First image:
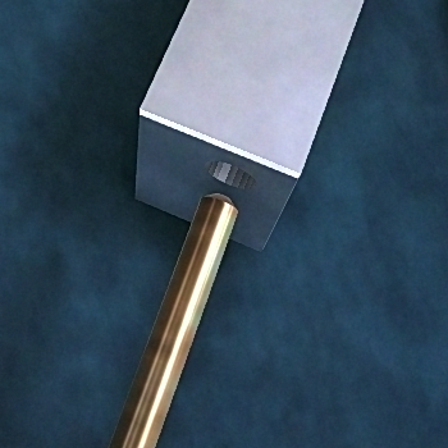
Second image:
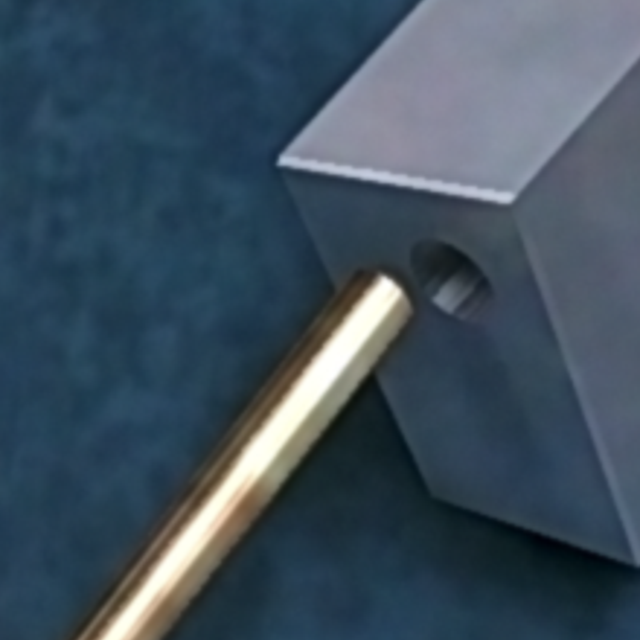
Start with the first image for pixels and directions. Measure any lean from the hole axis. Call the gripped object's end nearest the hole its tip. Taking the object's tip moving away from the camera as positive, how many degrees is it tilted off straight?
-4°
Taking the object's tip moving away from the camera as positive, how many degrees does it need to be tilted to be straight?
4°
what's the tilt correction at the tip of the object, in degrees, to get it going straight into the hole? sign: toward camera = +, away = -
-4°
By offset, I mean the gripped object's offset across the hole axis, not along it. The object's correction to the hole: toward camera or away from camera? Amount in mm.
Away from camera, 3.5 mm.
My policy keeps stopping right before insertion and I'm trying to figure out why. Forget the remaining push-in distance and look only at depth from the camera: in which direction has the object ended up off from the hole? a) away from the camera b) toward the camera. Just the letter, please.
b
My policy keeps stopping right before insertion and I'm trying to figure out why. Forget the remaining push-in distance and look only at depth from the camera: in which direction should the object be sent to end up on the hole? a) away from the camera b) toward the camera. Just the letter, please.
a
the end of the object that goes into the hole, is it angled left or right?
left
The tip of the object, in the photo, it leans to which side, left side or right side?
left
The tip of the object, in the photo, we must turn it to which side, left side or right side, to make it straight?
right
